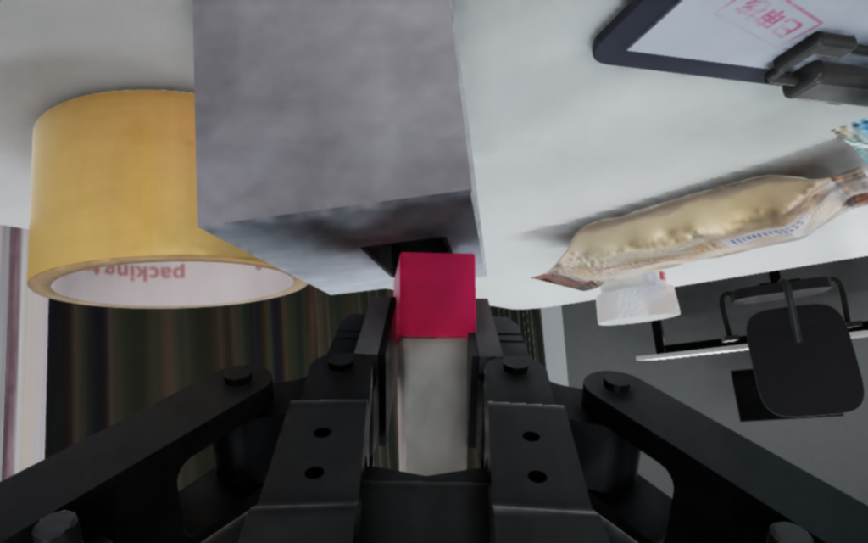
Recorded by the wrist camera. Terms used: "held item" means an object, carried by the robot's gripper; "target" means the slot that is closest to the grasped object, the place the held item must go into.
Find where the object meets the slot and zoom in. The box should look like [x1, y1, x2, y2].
[230, 130, 600, 500]
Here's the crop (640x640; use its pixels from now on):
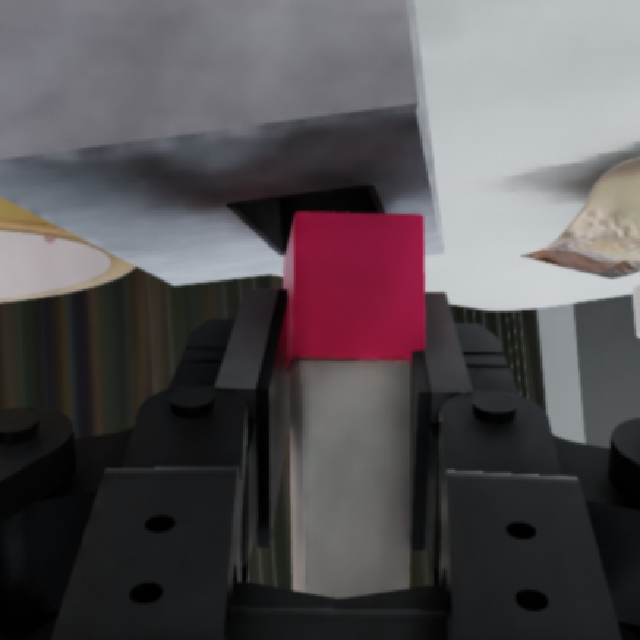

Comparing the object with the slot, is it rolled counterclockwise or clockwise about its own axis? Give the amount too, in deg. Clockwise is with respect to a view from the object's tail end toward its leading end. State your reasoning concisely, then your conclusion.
Across its leading end, its midline runs from (288, 239) to (403, 242)
Matched to the slot, that would run from (289, 242) to (403, 239)
So it's rolled about 13° clockwise
Final answer: 13° clockwise

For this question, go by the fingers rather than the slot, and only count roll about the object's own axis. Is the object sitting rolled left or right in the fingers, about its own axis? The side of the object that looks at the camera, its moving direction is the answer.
right

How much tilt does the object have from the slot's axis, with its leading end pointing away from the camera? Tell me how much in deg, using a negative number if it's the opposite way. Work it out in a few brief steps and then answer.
If it were straight, the object would be seen about 78° from end-on
It's seen about 78° from end-on
Its tail end leans 78 - 78 = 0°
Final answer: 0

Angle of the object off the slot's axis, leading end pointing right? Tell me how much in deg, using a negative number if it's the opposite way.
6

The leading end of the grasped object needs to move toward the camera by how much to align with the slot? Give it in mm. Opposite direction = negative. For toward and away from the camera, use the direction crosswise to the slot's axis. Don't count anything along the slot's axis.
-13.2
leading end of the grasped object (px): (346, 240)
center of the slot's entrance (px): (321, 225)
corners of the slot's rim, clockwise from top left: (234, 205), (368, 188), (390, 241), (284, 254)
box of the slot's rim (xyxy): [234, 188, 390, 254]
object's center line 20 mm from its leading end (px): (345, 374)
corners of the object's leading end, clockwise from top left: (295, 210), (425, 214), (386, 264), (283, 261)
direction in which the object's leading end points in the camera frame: [0.00, -0.98, 0.20]
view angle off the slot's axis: 77°
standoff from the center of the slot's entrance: 5.7 mm
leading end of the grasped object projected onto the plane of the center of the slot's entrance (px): (342, 204)
